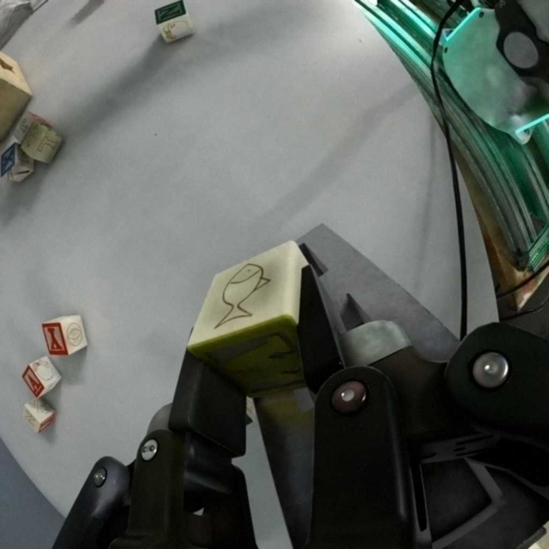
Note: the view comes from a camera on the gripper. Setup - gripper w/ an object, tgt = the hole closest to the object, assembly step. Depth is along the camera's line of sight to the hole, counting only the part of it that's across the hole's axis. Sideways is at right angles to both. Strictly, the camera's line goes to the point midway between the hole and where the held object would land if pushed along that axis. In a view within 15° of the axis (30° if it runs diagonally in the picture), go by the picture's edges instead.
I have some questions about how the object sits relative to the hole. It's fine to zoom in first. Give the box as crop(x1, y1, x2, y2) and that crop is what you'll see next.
crop(140, 190, 460, 510)
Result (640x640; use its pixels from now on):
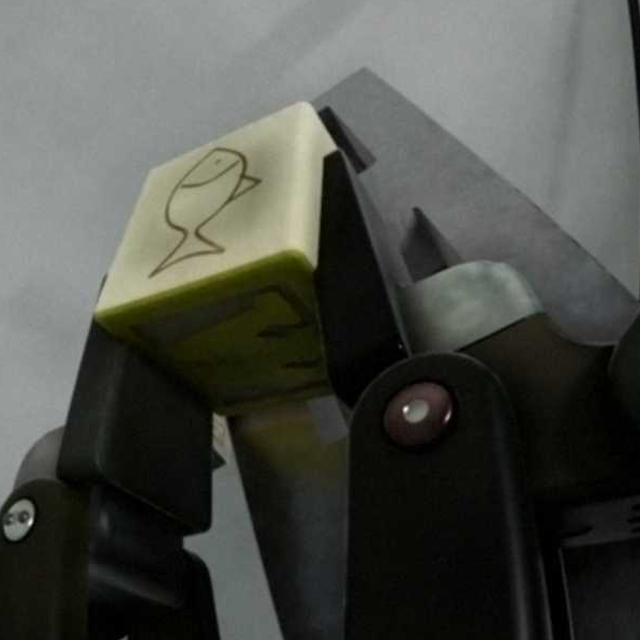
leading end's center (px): (308, 322)
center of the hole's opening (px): (378, 314)
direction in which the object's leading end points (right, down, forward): [0.50, 0.71, 0.50]
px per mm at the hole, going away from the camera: 4.8
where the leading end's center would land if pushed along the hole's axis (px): (313, 329)
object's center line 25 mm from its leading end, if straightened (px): (222, 225)
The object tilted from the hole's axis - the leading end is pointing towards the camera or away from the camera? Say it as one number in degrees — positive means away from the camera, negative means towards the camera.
-0.7
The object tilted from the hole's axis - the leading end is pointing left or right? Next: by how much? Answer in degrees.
left, 1.1°
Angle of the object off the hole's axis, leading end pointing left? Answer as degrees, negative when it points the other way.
1.1
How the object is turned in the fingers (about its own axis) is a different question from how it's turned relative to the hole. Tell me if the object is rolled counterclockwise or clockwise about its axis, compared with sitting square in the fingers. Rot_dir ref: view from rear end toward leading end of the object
clockwise
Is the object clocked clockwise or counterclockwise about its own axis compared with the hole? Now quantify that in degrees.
clockwise, 20.5°
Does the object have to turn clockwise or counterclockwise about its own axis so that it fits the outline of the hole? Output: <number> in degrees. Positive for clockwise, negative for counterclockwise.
-20.5
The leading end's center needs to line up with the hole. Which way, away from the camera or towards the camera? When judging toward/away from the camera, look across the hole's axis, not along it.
towards
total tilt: 1.3°
